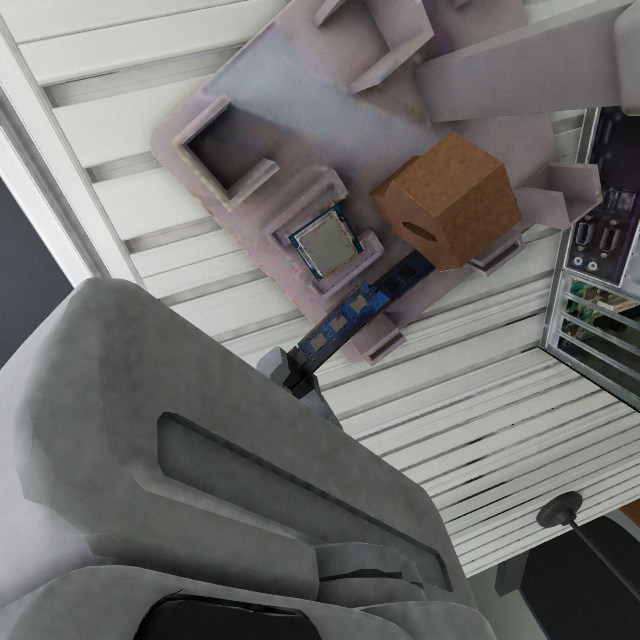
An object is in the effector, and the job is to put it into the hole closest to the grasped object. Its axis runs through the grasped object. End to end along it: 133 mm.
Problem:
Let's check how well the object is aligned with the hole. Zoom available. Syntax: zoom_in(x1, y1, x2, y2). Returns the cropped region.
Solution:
zoom_in(250, 160, 550, 460)
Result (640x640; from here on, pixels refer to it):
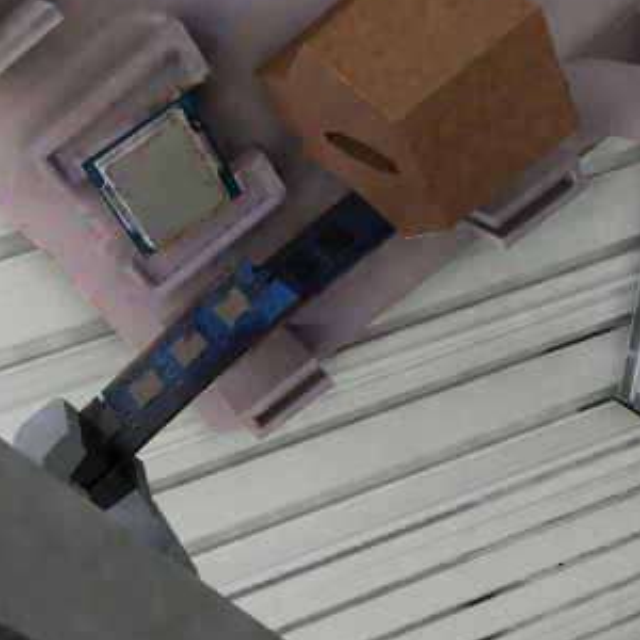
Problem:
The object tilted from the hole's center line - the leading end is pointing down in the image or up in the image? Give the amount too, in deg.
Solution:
up, 5°
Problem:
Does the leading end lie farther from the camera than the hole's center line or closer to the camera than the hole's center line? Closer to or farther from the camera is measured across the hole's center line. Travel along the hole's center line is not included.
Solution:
closer
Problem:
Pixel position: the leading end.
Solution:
[270, 275]
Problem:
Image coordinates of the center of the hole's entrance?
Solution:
[358, 151]
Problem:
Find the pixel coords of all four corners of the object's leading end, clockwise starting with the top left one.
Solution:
[244, 254], [297, 295], [300, 299], [247, 258]
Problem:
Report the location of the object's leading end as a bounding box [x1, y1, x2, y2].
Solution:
[244, 254, 300, 299]
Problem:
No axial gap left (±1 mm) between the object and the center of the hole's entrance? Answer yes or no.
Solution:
no
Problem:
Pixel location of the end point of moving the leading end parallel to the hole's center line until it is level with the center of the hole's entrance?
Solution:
[394, 176]
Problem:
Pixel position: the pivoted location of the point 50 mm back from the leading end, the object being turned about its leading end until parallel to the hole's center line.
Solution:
[116, 398]
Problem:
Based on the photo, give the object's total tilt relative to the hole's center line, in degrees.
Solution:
5°
